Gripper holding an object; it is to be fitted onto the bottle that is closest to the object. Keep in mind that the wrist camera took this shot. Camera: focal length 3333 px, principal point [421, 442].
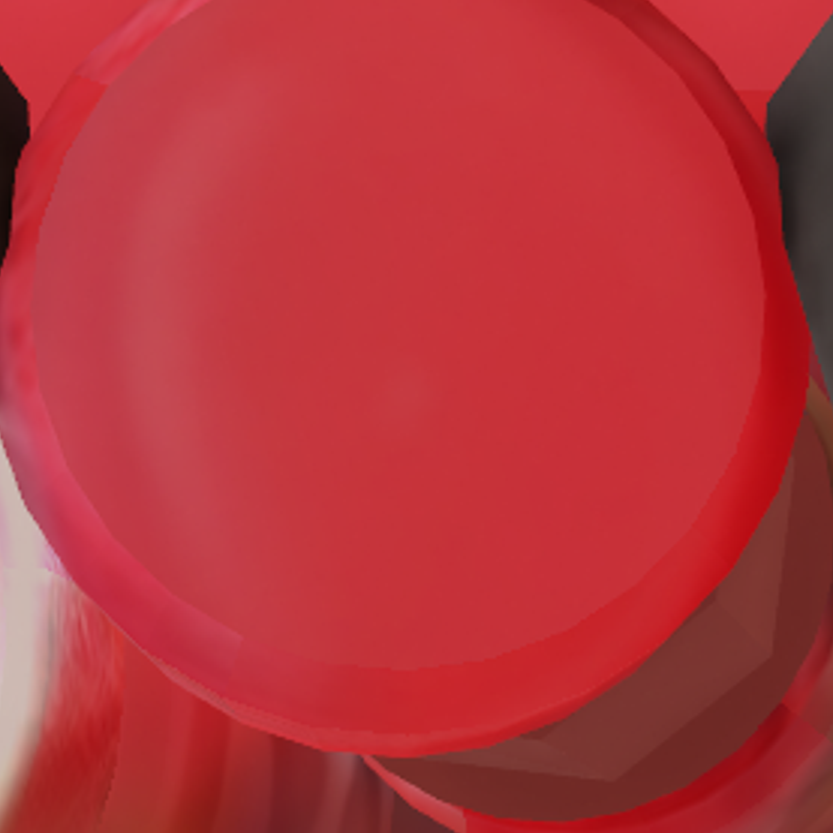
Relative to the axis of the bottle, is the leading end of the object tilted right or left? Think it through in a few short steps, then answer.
Leading end at [398, 392]
20 mm back along its center line: [398, 299]
If it were straight, that would be at [259, 270]
The difference has a component of 134.9 px right
At about 28.55 px/mm, that's 134.9 / 28.55 = 4.7 mm
Its rear end leans asin(4.7 / 20) = 14° that way, so its leading end points left
So: left
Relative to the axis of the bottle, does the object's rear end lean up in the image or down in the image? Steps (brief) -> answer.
Leading end at [398, 392]
20 mm back along its center line: [398, 299]
If it were straight, that would be at [259, 270]
The difference has a component of 33.3 px down in the image
At about 28.6 px/mm, that's 33.3 / 28.6 = 1.2 mm
Its rear end leans asin(1.2 / 20) = 3° that way, so its leading end points up in the image
So: down
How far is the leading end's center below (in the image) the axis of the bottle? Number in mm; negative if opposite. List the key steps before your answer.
Leading end at [398, 392], bottle at [467, 464]
Gap along the axis ≈ 6.9 mm
Pushed straight on, it lands at [436, 427]
Its miss has a component of 39.2 px up in the image
Scale that way ≈ 23.54 px/mm
Offset = 39.2 / 23.54 = 1.7 mm
So: -1.7
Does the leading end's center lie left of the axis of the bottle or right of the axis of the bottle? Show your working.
Leading end at [398, 392], bottle at [467, 464]
Gap along the axis ≈ 6.9 mm
Pushed straight on, it lands at [436, 427]
Its miss has a component of 30.8 px left
Scale that way ≈ 23.45 px/mm
Offset = 30.8 / 23.45 = 1.3 mm
So: left
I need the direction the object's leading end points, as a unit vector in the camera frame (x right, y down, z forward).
[-0.01, 0.14, 0.99]
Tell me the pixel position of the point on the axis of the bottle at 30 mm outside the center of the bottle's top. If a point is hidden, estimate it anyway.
[271, 293]
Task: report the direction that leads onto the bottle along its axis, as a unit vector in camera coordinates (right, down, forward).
[0.23, 0.19, 0.95]
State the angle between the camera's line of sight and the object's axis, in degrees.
9
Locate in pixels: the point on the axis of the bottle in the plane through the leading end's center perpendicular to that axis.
[430, 432]
